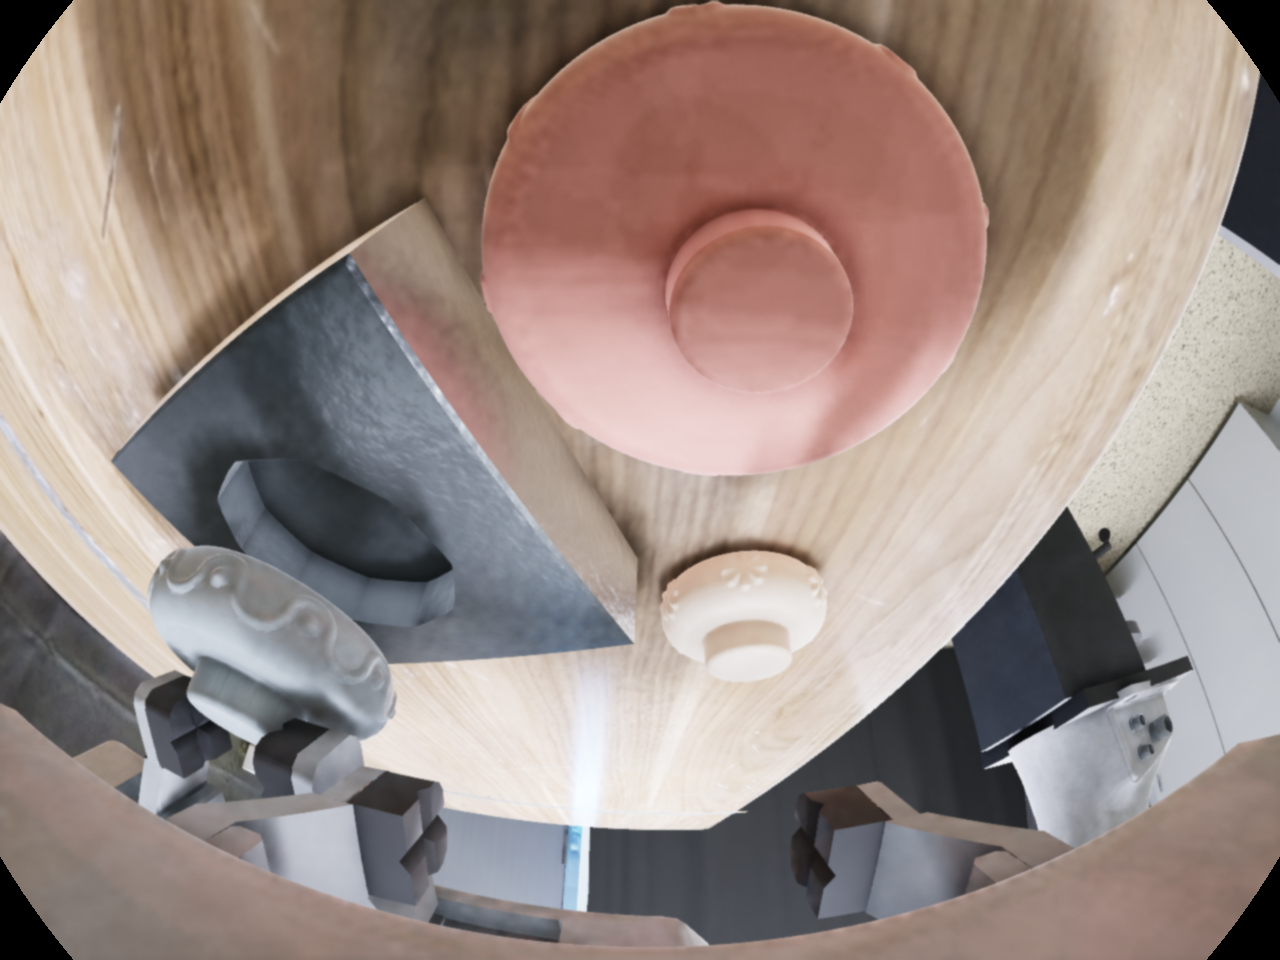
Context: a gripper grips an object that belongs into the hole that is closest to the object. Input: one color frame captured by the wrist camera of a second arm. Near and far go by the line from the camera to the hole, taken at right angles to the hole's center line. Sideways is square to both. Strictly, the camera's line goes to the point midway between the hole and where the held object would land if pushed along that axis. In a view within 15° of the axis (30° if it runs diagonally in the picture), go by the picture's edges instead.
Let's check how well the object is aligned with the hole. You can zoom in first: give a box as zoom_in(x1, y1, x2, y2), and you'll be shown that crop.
zoom_in(80, 380, 610, 910)
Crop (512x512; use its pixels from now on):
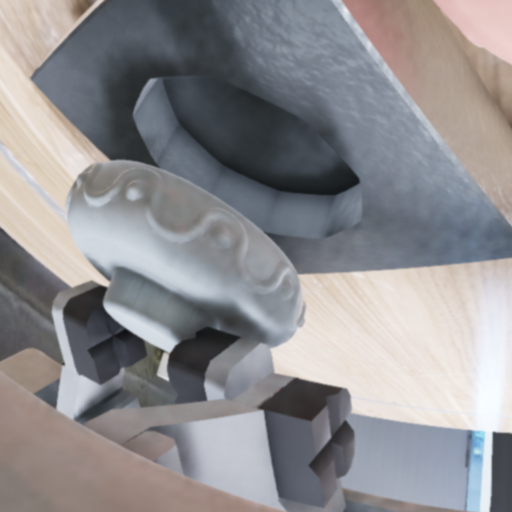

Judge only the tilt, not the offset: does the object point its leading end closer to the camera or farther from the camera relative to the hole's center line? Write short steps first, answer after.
If it were straight, the object would be seen about 72° from end-on
It's seen about 70° from end-on
Its tail end leans 72 - 70 = 2° closer to the camera, so its leading end points farther from the camera
Final answer: farther

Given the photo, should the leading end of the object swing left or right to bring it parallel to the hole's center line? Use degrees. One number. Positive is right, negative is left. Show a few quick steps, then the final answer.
Leading end at (195, 235)
20 mm back along its center line: (162, 309)
If it were straight, that would be at (166, 312)
The difference has a component of 4.8 px left
At about 4.46 px/mm, that's 4.8 / 4.46 = 1.1 mm
Its tail end leans asin(1.1 / 20) = 3° that way, so its leading end points right
Final answer: -3

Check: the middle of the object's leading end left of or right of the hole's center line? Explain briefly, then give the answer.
Leading end at (195, 235), hole at (242, 171)
Gap along the axis ≈ 20.3 mm
Pushed straight in, it lands at (225, 167)
Its miss has a component of 16.3 px left
Scale that way ≈ 3.84 px/mm
Offset = 16.3 / 3.84 = 4.2 mm
Final answer: left

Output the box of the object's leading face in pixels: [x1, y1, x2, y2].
[101, 154, 301, 295]

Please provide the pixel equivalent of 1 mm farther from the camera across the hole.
1.8
